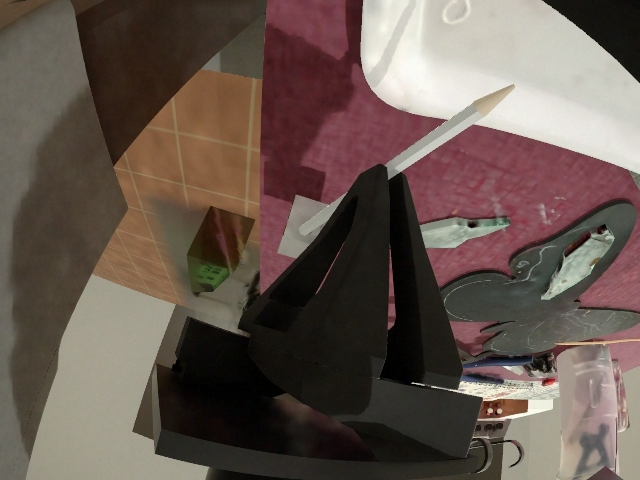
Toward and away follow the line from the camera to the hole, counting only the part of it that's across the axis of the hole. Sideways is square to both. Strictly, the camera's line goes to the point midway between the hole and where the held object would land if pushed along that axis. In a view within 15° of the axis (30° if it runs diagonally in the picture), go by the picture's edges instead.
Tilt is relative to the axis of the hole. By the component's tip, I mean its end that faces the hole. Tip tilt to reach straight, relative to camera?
9° away from the camera.

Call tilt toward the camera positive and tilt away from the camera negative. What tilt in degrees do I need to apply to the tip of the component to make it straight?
-9°

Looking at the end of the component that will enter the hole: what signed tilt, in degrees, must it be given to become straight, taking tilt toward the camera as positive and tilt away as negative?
-9°

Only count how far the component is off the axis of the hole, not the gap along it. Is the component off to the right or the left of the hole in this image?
The left

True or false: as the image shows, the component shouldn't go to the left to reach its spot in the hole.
True

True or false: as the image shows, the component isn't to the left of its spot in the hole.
False

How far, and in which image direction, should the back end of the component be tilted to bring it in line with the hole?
16° to the left

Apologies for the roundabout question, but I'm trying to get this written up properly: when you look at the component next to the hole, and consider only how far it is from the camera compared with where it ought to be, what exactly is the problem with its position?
It's too close to the camera
